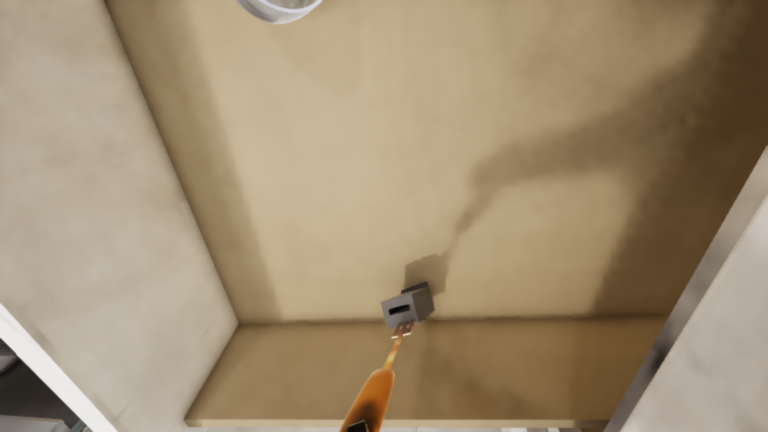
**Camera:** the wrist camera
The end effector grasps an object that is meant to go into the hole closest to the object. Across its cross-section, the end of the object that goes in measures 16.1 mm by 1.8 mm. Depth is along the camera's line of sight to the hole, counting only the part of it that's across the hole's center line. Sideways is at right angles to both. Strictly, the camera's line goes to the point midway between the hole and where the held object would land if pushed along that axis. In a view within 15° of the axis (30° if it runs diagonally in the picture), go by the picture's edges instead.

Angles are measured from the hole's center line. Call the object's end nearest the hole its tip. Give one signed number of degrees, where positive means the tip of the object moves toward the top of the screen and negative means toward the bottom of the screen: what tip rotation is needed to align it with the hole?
-14
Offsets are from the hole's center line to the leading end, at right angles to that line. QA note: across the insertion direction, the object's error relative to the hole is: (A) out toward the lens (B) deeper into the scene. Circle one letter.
A
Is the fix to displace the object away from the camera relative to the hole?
Yes
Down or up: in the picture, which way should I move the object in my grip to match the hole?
up
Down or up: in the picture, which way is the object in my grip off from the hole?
down
